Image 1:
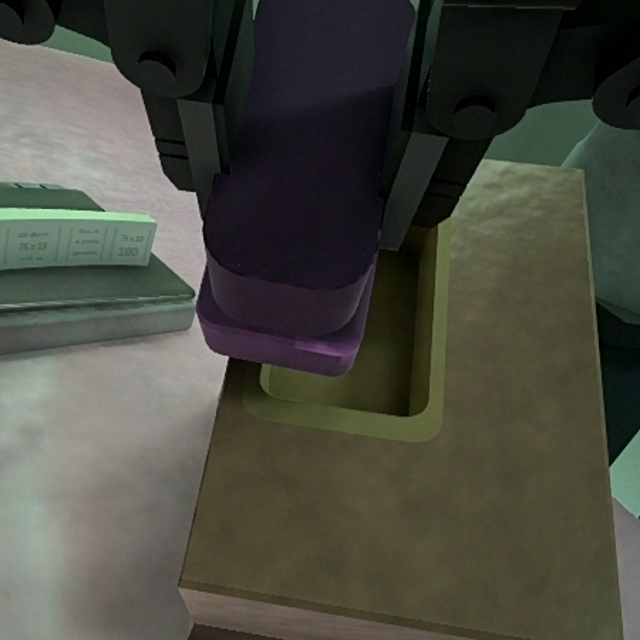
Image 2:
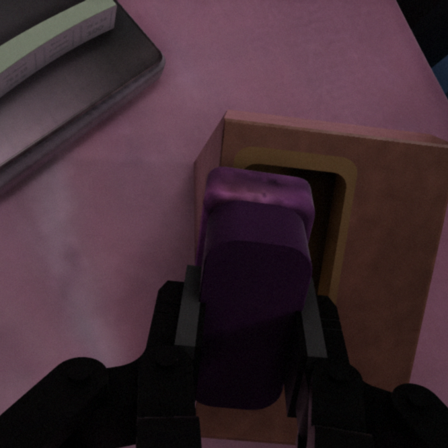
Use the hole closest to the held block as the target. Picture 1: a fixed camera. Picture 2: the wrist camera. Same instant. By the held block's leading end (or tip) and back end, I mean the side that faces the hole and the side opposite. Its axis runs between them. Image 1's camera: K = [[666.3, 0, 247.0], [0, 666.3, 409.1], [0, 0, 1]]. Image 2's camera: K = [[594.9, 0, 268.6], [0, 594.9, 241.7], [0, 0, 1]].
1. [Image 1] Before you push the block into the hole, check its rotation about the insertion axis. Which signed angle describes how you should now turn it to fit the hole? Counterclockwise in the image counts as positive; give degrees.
+2°
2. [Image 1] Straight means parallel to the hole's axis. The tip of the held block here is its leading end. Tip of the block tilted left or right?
Left
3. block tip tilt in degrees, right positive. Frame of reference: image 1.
-2
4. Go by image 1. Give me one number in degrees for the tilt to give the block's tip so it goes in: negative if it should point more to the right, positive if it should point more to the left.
-2°
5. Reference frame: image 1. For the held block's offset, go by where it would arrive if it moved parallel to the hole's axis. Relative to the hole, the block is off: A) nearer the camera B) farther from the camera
B
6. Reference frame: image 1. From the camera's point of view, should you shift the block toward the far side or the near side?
The near side
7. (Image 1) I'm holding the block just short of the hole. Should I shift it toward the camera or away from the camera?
I should shift it toward the camera.
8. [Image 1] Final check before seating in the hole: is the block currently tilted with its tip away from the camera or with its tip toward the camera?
It is tilted with its tip 14° away from the camera.
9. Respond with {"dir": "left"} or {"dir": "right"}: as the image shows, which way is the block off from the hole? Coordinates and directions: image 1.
{"dir": "left"}
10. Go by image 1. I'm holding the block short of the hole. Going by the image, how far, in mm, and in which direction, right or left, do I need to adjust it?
14 mm, right
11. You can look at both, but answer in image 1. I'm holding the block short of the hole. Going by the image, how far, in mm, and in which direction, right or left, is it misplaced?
14 mm, left
